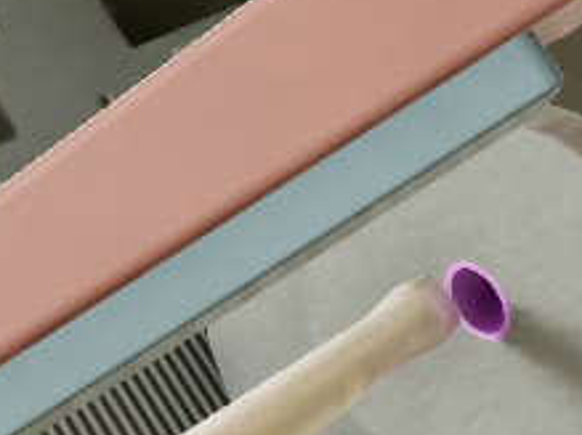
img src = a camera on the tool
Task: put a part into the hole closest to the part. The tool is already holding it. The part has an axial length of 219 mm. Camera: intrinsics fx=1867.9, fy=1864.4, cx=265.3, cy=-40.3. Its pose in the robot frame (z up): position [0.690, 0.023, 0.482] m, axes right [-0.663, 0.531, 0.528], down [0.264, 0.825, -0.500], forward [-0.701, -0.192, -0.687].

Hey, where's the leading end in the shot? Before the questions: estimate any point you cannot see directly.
(444,298)
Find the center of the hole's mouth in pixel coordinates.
(477,300)
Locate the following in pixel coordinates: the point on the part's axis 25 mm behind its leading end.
(401,331)
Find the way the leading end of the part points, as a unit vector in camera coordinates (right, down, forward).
[0.29, 0.02, 0.96]
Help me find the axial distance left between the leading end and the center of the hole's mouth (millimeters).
3.9
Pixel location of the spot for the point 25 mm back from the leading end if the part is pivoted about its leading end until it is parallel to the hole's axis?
(387,337)
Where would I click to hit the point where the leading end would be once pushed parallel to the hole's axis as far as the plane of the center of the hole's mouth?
(452,292)
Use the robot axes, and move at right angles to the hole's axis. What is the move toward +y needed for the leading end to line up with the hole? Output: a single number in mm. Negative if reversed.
2.6
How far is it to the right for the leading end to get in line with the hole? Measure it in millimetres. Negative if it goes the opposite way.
3.3
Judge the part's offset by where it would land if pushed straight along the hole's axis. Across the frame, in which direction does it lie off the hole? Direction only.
left
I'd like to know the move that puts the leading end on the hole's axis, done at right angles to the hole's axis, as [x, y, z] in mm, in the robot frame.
[-1.0, 2.6, 2.0]
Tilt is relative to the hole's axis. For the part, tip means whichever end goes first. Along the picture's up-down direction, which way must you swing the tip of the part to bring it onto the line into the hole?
Upward
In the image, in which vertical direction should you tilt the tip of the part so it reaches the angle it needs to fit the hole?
Up
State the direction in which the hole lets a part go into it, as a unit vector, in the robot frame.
[-0.90, 0.00, -0.44]
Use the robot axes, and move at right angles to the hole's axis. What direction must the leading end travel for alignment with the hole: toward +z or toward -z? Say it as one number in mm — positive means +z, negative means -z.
2.0
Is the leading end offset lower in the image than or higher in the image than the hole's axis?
higher
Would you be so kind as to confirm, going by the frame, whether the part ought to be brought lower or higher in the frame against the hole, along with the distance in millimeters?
Lower, 0.9 mm
